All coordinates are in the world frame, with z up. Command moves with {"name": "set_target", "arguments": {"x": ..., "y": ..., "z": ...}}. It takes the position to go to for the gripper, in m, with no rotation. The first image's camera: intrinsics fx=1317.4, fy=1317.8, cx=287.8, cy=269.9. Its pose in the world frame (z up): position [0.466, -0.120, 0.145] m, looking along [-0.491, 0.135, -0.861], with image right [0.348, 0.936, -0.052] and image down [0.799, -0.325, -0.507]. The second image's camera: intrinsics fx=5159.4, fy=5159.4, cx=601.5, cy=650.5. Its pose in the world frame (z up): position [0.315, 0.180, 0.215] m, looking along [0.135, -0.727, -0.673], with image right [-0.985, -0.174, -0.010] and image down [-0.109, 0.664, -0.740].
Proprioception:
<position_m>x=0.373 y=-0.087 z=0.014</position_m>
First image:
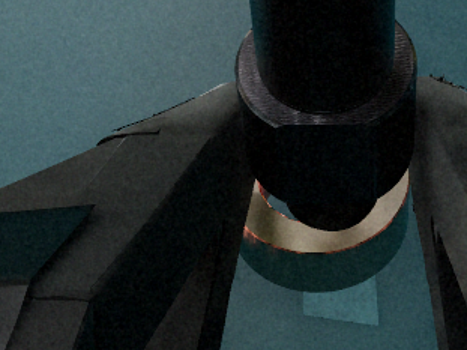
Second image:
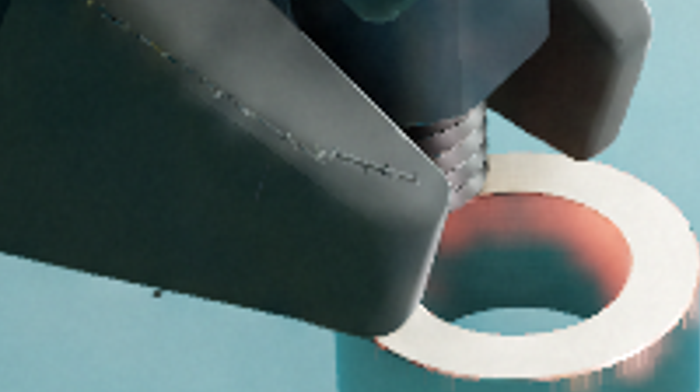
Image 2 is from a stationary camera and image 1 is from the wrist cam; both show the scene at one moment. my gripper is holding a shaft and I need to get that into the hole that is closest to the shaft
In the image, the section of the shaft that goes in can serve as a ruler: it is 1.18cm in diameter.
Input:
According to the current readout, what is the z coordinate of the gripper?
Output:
0.014

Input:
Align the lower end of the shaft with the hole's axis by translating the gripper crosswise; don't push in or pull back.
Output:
{"name": "set_target", "arguments": {"x": 0.365, "y": -0.086, "z": 0.014}}
